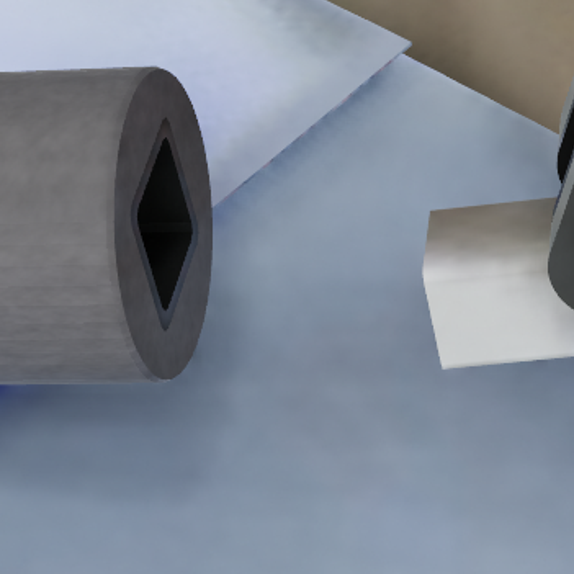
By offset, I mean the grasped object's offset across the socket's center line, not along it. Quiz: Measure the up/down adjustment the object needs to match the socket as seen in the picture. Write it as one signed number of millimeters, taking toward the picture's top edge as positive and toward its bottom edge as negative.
+6.0 mm

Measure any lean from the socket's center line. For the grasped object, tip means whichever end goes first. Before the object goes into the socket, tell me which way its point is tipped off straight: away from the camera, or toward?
Toward

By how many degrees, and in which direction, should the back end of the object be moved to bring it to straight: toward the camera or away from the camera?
5°, toward the camera

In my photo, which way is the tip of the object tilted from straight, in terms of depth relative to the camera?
Toward the camera

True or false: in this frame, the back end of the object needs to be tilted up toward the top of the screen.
False

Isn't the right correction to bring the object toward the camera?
No

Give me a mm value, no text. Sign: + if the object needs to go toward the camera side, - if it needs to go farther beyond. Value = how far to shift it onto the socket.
-5.1
